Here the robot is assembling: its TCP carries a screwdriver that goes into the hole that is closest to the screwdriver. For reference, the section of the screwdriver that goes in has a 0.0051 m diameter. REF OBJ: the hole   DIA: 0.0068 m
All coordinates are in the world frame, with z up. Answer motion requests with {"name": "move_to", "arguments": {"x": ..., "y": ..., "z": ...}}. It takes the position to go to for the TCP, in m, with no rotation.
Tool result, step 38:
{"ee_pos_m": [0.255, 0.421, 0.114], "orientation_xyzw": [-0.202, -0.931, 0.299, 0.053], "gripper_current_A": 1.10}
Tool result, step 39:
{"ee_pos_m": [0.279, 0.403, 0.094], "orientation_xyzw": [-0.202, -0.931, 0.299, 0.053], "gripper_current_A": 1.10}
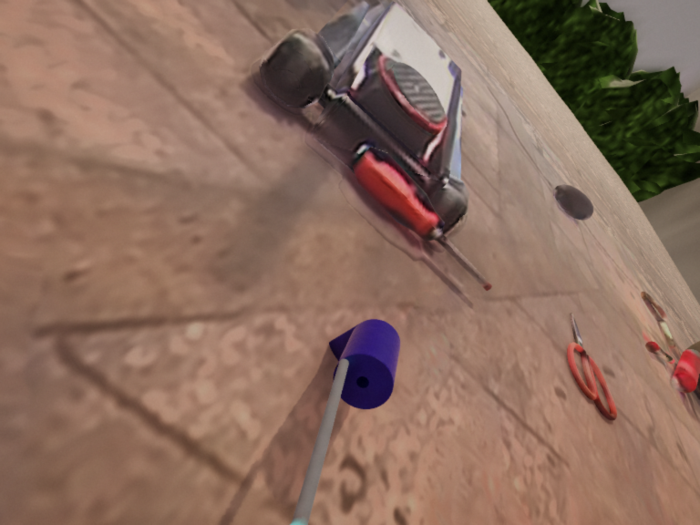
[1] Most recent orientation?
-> [-0.202, -0.931, 0.299, 0.053]

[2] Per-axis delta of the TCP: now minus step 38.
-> [0.024, -0.018, -0.020]

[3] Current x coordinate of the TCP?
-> 0.279
